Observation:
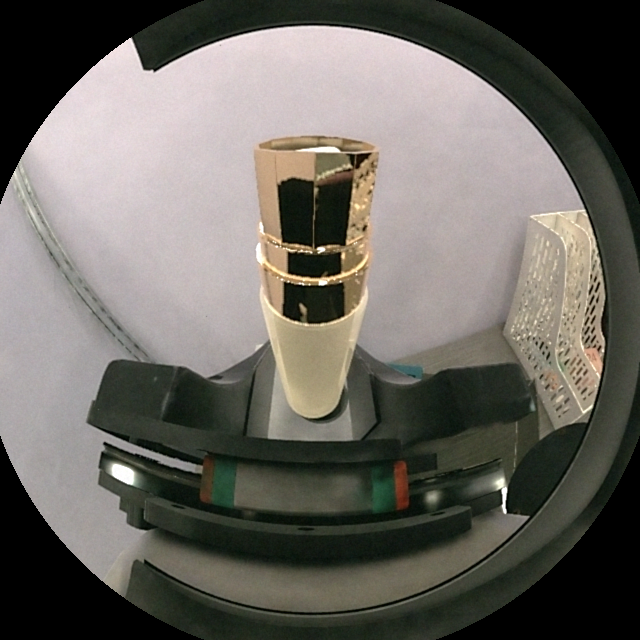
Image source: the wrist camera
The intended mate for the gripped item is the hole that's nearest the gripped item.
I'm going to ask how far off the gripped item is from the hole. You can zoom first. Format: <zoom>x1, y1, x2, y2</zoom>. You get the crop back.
<zoom>240, 250, 500, 510</zoom>
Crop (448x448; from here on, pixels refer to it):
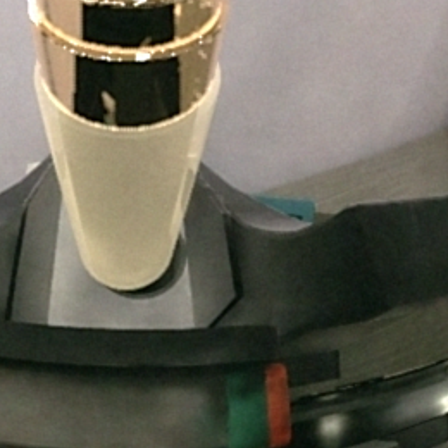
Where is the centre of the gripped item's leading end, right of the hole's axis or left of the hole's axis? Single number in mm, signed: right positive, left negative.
-6
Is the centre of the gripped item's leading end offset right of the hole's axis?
No
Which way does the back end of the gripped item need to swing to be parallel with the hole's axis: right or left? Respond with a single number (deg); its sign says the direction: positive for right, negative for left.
-0.2
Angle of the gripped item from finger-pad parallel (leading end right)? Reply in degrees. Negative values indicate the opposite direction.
0.0
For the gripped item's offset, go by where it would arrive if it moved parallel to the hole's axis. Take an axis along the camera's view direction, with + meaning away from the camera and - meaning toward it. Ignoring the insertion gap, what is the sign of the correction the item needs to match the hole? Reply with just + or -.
+
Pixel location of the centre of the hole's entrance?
(139, 253)
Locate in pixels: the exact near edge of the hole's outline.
(137, 294)
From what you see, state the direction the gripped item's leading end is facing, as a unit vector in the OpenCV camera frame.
[-0.03, 0.62, 0.78]
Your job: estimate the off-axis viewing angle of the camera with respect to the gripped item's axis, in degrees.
20.5°
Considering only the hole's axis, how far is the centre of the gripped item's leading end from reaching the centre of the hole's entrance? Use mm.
Hard to tell from this far: about 2 to 24 mm. A closer look would settle it.
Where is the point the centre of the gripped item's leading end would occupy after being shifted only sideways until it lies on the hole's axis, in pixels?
(140, 239)
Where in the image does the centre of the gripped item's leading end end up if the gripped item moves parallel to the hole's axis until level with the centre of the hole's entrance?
(126, 259)
